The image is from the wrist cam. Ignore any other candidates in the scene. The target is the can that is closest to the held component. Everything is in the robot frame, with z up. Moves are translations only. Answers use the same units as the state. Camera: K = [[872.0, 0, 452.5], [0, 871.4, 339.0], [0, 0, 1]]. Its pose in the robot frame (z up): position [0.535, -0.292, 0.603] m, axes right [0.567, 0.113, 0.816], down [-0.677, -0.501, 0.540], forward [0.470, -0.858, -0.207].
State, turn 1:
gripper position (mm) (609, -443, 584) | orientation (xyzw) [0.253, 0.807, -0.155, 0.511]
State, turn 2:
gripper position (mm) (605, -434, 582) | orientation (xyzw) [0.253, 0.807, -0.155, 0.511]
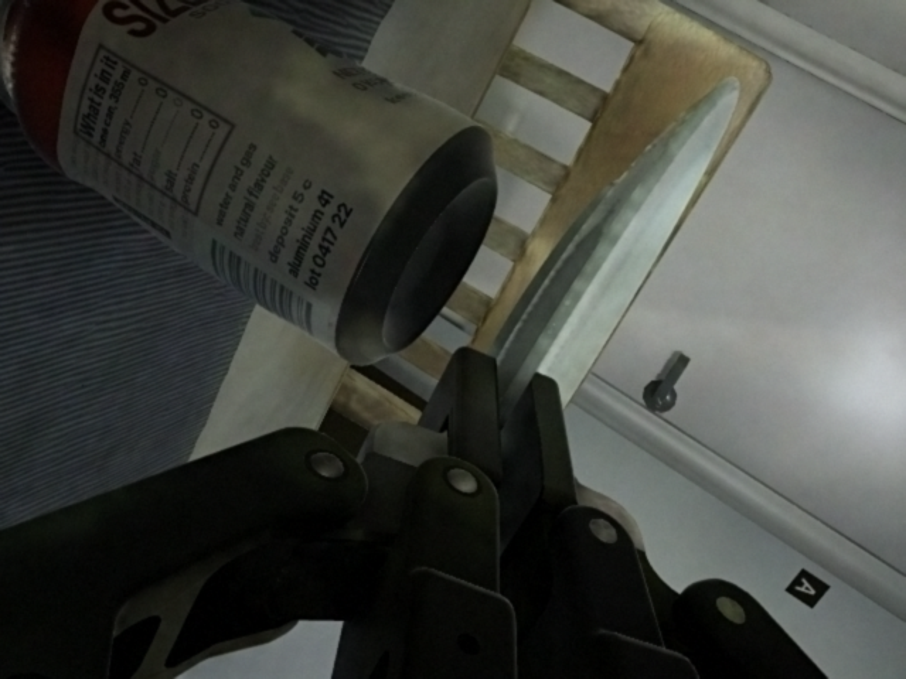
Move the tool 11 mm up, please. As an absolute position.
(605, -434, 593)
